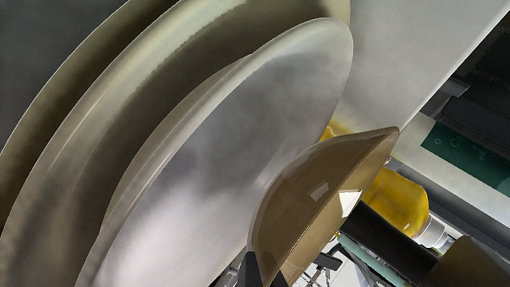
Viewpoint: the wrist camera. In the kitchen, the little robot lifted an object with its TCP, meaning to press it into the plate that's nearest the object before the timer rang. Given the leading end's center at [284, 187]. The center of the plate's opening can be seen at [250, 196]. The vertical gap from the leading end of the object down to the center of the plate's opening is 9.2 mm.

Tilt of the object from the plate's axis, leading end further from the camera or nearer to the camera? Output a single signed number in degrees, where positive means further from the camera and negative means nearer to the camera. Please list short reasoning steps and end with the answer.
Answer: If it were straight, the object would be seen about 81° from end-on
It's seen about 74° from end-on
Its tail end leans 81 - 74 = 7° nearer to the camera, so its leading end points further from the camera
Answer: +7
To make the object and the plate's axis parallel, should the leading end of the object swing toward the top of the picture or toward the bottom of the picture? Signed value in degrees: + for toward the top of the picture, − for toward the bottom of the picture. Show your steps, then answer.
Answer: Leading end at [284, 187]
30 mm back along its center line: [327, 221]
If it were straight, that would be at [328, 220]
The difference has a component of 2.1 px toward the bottom of the picture
At about 1.87 px/mm, that's 2.1 / 1.87 = 1.1 mm
Its tail end leans asin(1.1 / 30) = 2° that way, so its leading end points toward the top of the picture
Answer: -2
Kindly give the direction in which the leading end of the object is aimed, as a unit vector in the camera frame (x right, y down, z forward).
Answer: [-0.72, -0.54, 0.43]
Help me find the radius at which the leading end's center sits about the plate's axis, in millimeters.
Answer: 20.8 mm
